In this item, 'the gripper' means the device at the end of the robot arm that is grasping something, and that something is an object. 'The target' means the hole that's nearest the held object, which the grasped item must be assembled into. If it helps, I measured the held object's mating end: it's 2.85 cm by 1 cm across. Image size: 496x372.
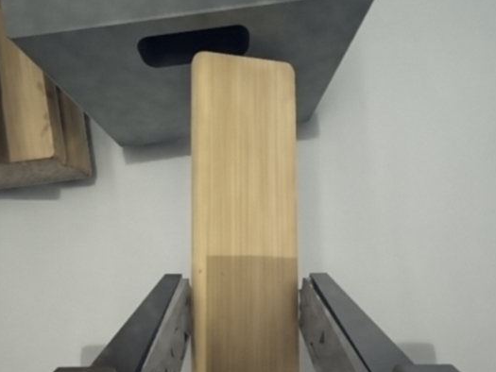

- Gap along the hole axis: 5 mm
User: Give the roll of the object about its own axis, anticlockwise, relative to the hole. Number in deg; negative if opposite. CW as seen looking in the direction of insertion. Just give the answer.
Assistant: -10
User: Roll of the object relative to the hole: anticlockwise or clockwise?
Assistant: Clockwise
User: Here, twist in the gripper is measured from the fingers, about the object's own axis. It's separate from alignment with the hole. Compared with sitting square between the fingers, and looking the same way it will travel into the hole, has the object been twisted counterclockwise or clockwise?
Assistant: clockwise
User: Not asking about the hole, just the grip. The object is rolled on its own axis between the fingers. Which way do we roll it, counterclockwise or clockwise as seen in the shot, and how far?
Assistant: Counterclockwise, 10°
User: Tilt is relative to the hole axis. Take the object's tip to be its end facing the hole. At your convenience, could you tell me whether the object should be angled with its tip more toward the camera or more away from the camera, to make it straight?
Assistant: Toward
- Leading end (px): (243, 68)
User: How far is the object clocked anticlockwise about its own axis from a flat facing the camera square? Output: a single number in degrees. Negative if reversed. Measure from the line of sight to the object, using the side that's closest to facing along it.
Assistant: -11
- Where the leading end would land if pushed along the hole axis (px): (240, 48)
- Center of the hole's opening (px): (194, 47)
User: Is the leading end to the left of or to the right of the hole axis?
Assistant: Right
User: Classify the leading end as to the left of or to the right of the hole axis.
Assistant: Right
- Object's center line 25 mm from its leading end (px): (243, 156)
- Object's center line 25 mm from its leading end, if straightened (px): (255, 158)
